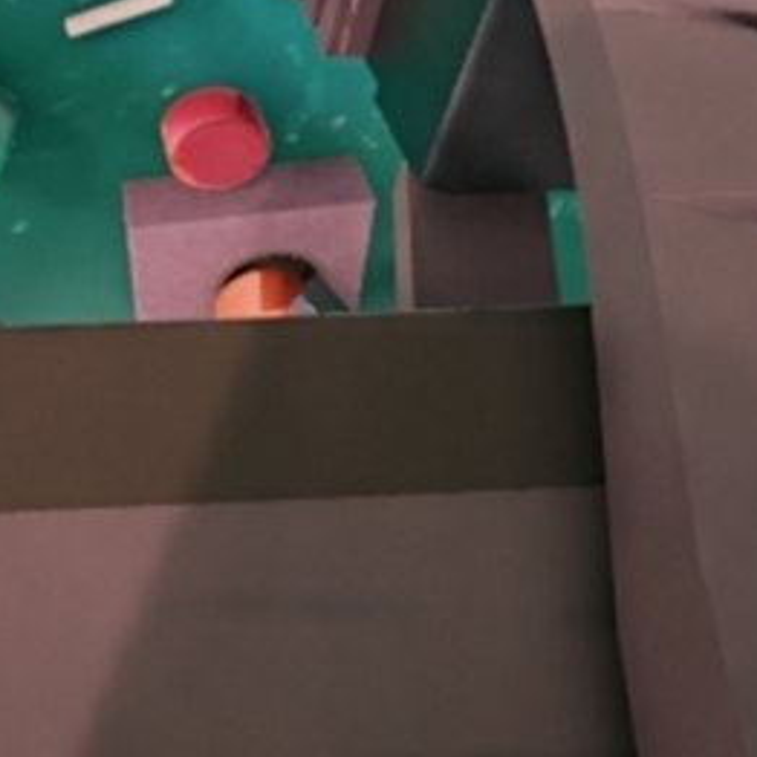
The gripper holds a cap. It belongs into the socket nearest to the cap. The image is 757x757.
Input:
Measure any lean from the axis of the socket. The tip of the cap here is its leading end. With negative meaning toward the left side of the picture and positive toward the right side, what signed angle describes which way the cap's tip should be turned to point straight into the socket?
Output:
+4°
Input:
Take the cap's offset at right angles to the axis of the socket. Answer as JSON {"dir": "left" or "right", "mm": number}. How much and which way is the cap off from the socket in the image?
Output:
{"dir": "left", "mm": 4.6}
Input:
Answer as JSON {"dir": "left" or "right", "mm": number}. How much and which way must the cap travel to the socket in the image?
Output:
{"dir": "right", "mm": 4.6}
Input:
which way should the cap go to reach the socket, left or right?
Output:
right
